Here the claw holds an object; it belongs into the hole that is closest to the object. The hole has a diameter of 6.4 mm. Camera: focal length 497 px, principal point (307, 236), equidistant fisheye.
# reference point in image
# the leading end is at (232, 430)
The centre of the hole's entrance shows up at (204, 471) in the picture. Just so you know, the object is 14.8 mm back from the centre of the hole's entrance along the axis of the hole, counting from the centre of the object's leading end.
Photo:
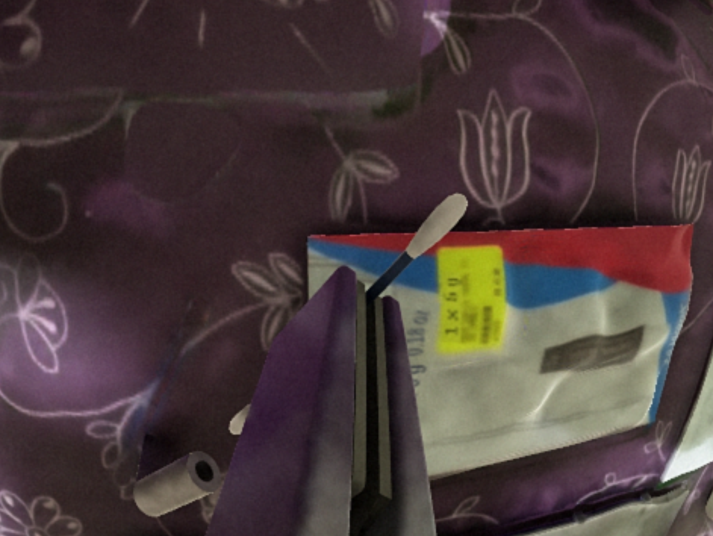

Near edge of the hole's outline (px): (197, 475)
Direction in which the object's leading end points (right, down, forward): [-0.58, 0.70, 0.41]
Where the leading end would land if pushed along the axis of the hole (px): (195, 451)

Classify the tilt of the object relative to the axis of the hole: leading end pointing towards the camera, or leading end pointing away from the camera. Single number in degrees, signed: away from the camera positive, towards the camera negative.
11

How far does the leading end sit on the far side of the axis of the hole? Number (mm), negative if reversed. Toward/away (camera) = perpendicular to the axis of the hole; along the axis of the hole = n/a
0.8

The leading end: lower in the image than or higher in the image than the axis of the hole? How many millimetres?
5.9 mm higher

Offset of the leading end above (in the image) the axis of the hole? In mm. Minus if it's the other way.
5.9

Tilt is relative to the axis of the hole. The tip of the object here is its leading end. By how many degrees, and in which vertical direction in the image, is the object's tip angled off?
9° down

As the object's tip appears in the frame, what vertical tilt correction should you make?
Tip tilted up
